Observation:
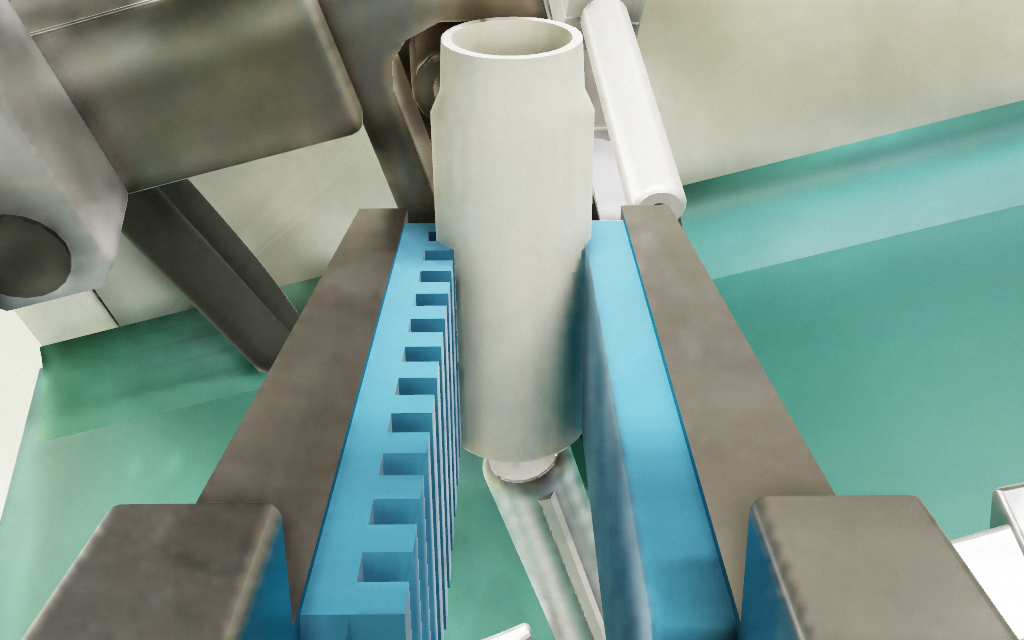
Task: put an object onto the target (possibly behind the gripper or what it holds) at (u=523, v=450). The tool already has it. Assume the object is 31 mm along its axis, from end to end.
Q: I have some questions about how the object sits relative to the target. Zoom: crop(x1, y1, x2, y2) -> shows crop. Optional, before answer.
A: crop(110, 40, 710, 640)
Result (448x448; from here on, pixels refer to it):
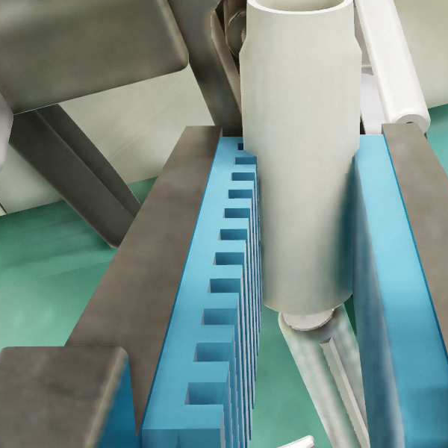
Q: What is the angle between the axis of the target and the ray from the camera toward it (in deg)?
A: 40°
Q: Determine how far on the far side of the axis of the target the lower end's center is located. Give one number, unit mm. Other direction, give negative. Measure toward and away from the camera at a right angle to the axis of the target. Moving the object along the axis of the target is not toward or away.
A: -0.3
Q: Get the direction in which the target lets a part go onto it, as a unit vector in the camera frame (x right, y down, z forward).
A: [0.24, 0.67, 0.70]
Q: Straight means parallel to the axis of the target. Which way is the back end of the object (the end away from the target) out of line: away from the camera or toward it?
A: Away from the camera
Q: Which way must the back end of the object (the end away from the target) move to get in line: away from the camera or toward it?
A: Toward it
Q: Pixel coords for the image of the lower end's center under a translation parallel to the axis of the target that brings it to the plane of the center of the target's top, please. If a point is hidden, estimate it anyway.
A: (311, 307)
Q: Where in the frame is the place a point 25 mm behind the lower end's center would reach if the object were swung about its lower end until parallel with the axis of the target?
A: (232, 104)
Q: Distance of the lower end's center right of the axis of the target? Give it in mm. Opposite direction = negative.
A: 0.2
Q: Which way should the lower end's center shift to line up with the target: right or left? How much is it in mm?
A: Left, 0.2 mm
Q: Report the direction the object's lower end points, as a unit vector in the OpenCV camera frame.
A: [0.01, 0.86, 0.51]
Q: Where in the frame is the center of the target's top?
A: (308, 306)
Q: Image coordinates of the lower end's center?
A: (302, 285)
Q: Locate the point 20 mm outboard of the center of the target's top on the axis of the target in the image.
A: (257, 176)
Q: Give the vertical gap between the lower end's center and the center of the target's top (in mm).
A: 3.9 mm
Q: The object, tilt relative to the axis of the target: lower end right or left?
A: Left
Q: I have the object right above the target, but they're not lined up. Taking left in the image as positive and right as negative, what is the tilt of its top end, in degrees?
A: -17°
